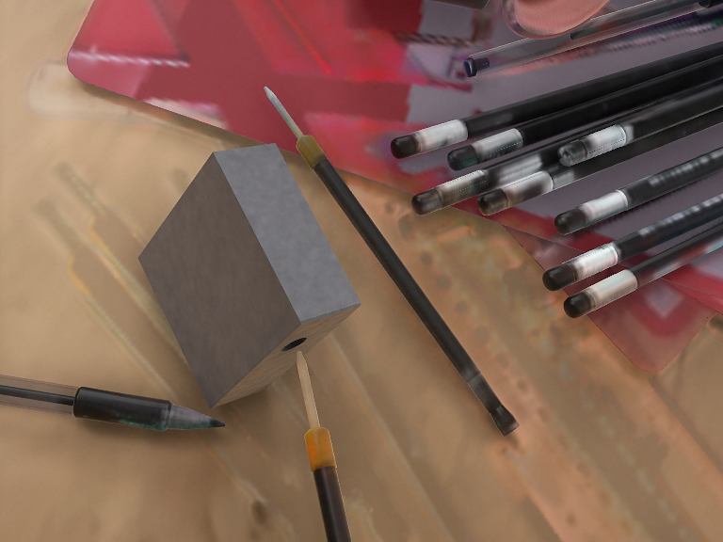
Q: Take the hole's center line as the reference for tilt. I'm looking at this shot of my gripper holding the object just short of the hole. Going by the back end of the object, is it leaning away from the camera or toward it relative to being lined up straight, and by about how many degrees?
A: Toward the camera, 8.7°
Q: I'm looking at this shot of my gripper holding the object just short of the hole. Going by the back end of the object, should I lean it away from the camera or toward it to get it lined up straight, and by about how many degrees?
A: Away from the camera, 8.7°
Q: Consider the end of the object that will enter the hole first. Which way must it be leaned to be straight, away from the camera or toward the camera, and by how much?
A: Toward the camera, 8.7°
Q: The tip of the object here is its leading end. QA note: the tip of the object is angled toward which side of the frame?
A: Right
